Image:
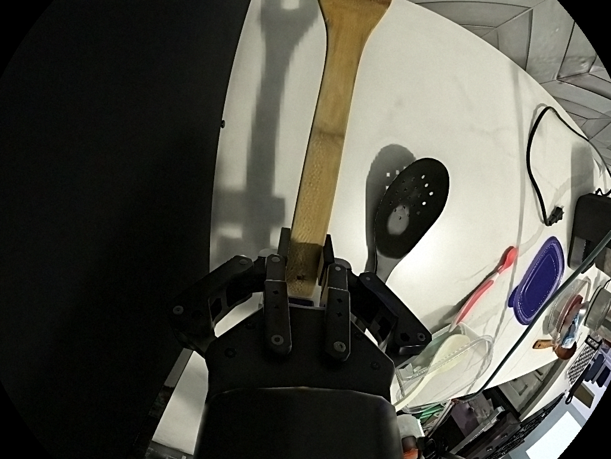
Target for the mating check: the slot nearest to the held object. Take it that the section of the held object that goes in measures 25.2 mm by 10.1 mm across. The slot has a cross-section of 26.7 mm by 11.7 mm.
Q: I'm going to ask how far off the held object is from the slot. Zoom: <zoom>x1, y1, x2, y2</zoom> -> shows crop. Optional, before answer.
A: <zoom>210, 170, 370, 330</zoom>
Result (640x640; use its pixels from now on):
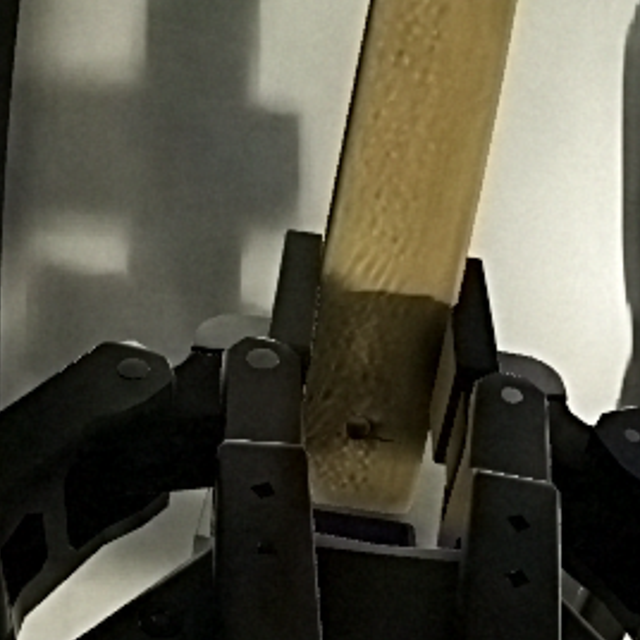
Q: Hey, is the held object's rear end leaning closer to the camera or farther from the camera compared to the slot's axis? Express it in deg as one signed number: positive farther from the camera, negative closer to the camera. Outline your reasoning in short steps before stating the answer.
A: If it were straight, the held object would be seen about 61° from end-on
It's seen about 56° from end-on
Its rear end leans 61 - 56 = 5° closer to the camera, so its leading end points farther from the camera
Final answer: -5
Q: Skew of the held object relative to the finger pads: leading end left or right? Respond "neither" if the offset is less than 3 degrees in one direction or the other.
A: neither
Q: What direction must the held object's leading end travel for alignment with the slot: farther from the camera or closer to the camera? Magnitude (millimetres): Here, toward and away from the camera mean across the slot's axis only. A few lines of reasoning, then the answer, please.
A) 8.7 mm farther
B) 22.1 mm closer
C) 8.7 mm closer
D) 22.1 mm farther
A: Leading end at (345,496), slot at (340,530)
Gap along the axis ≈ 2.6 mm
Pushed straight in, it lands at (343,507)
Its miss has a component of 22.7 px farther from the camera
Scale that way ≈ 2.61 px/mm
Offset = 22.7 / 2.61 = 8.7 mm
Final answer: C
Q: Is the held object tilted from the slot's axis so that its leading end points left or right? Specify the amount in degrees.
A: 0 degrees
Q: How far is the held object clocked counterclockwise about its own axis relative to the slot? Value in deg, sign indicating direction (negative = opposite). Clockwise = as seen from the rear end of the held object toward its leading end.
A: 1
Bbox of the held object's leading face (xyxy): [282, 474, 409, 518]
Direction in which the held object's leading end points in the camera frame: [-0.18, 0.93, 0.31]
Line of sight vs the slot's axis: 58 degrees
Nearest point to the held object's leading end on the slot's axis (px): (342,518)
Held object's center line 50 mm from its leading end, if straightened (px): (395,256)
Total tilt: 4 degrees
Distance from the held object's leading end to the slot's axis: 8.7 mm
